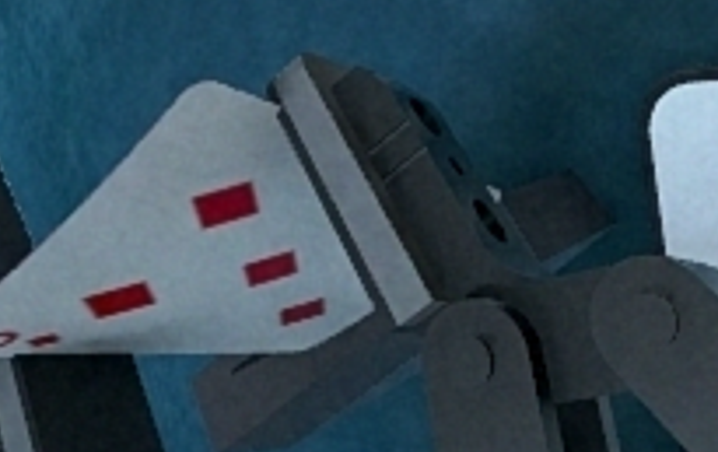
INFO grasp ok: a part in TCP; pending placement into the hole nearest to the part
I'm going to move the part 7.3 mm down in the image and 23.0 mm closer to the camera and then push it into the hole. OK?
No. That move goes the wrong way. Shift the part 7.3 mm down in the image and 23.0 mm farther from the camera. Then push it straight in.
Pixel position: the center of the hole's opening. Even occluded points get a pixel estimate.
(323, 308)
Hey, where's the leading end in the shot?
(403, 281)
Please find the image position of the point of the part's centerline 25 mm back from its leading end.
(333, 271)
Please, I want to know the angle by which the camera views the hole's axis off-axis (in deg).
34
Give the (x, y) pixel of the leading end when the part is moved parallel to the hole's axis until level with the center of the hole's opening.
(419, 283)
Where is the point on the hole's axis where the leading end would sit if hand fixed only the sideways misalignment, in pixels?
(305, 306)
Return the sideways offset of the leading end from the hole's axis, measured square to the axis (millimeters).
24.1
